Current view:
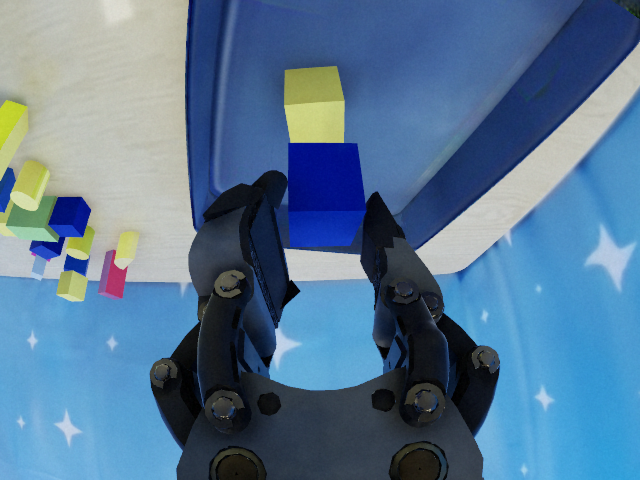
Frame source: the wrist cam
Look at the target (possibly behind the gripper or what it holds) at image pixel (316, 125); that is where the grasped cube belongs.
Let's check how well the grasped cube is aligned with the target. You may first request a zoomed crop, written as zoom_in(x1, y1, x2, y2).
zoom_in(220, 70, 410, 260)
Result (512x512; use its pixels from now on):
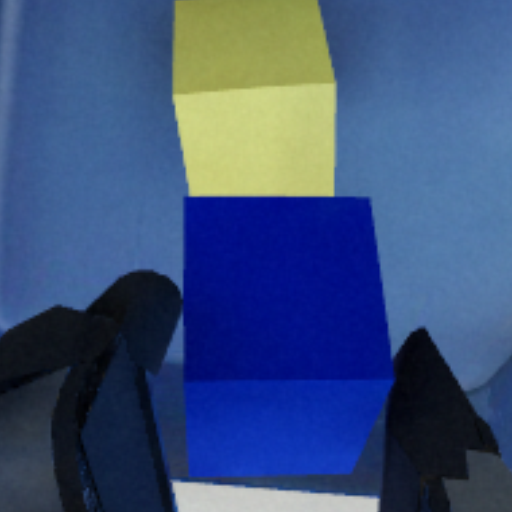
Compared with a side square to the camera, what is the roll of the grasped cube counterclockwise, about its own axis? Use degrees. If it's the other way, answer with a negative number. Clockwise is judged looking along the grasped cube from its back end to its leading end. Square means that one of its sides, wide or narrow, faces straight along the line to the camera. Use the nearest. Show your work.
Across its leading end, its midline runs from (185, 264) to (351, 264)
Square to the camera, that would run from (186, 269) to (352, 259)
So it's rolled about 6° clockwise
=> -6
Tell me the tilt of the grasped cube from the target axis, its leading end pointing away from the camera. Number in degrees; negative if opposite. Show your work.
If it were straight, the grasped cube would be seen about 50° from end-on
It's seen about 56° from end-on
Its back end leans 56 - 50 = 6° away from the camera, so its leading end points towards the camera
=> -6
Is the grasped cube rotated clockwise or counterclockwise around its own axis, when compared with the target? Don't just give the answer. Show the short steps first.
Across its leading end, its midline runs from (185, 264) to (351, 264)
Matched to the target, that would run from (186, 269) to (352, 259)
So it's rolled about 6° clockwise
=> clockwise
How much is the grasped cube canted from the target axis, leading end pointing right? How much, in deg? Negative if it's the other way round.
+1
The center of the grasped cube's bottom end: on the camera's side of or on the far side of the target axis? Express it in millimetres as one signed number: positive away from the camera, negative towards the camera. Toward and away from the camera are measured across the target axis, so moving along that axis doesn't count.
+1.7
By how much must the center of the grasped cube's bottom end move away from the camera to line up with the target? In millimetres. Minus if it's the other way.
-1.7
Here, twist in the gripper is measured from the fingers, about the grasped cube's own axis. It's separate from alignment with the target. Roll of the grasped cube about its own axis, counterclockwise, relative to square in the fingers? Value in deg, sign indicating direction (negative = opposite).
-7
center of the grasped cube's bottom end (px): (269, 263)
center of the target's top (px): (259, 149)
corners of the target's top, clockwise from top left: (172, 95), (336, 82), (334, 198), (191, 209)
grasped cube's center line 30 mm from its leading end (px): (279, 434)
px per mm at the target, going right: 5.6
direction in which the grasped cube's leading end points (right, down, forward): [-0.05, -0.93, 0.36]
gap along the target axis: 26.3 mm
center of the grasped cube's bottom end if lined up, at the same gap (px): (267, 257)
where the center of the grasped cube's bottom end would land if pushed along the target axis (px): (260, 155)
